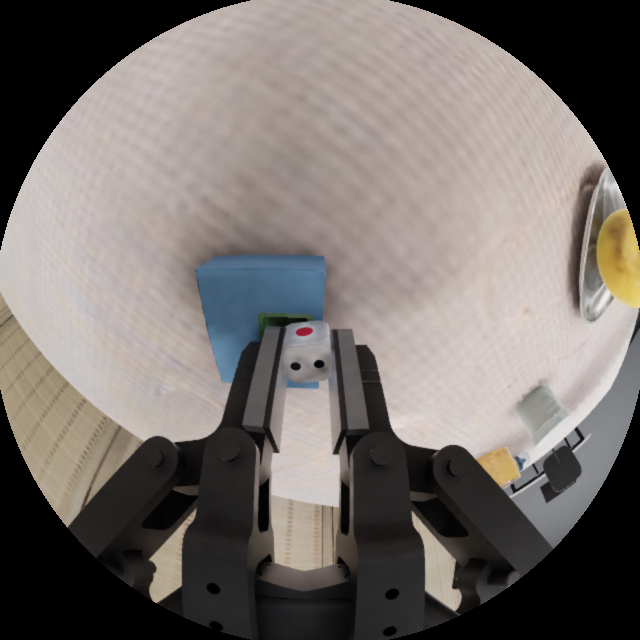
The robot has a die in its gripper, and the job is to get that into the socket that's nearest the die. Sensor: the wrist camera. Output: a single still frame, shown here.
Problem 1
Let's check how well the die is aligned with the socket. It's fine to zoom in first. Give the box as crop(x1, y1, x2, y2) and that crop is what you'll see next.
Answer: crop(210, 260, 360, 410)
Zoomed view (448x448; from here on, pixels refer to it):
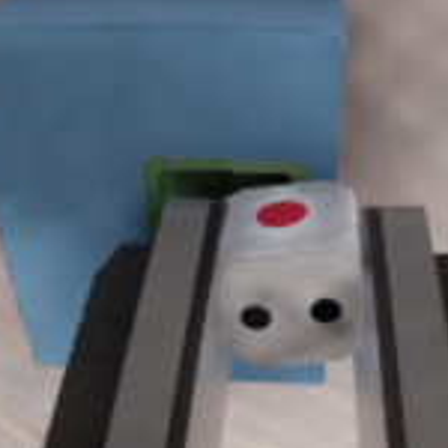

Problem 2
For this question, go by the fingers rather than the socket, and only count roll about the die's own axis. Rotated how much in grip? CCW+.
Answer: +9°

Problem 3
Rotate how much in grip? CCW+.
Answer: -9°

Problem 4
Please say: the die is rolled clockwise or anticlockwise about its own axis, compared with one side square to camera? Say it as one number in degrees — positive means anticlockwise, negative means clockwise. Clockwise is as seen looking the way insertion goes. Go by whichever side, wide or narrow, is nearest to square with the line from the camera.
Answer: +9

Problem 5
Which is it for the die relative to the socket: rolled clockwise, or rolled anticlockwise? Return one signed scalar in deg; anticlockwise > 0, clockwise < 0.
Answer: +9

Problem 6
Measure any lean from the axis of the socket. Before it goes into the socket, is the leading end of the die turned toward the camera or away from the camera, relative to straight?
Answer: away

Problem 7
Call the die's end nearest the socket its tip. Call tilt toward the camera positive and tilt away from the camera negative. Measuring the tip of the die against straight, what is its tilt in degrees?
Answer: -3°

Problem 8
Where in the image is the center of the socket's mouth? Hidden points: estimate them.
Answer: (226, 229)

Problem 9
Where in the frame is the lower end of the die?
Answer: (292, 238)

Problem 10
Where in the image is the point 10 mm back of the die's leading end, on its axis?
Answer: (291, 285)

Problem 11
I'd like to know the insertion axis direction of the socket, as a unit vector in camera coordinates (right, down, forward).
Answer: [-0.01, -0.51, 0.86]

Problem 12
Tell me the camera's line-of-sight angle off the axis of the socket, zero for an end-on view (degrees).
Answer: 35

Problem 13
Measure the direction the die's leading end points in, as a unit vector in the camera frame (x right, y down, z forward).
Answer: [-0.03, -0.46, 0.89]

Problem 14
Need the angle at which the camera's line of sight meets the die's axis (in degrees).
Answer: 33

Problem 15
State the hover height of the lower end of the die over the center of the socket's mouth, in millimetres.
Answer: 1.6

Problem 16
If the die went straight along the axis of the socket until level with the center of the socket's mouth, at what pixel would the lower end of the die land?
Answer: (293, 231)
